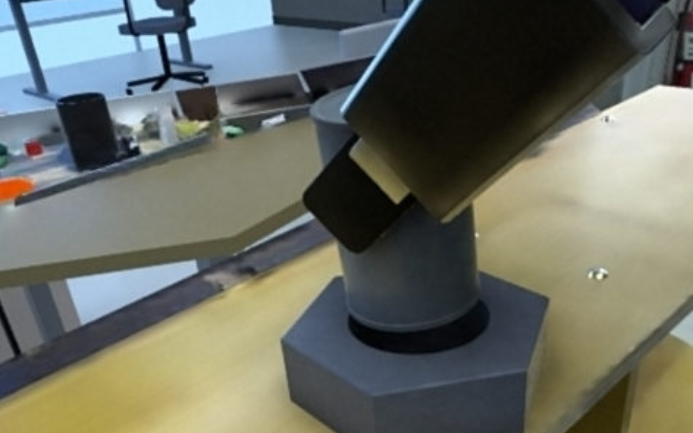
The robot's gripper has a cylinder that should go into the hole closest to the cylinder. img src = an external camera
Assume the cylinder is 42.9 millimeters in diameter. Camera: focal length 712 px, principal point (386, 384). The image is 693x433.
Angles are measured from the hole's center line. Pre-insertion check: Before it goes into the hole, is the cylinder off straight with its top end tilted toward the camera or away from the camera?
Its top end is tilted 2° toward the camera.
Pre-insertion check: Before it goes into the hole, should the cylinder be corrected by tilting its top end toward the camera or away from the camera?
Its top end should be tilted 2° away from the camera.
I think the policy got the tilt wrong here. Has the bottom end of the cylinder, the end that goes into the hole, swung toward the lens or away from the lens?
away
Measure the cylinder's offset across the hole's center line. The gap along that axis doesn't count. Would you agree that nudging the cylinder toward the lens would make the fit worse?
No
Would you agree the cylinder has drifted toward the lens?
No
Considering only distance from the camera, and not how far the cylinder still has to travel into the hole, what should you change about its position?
Move it closer to the camera
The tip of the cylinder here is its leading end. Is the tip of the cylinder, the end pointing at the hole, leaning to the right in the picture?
Yes
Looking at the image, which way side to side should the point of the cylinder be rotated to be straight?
Left
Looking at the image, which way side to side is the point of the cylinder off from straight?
Right
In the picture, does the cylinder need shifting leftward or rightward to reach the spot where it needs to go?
It needs shifting rightward.
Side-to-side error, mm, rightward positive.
-1.2 mm
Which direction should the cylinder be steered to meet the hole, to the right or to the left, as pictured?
It should be steered to the right.
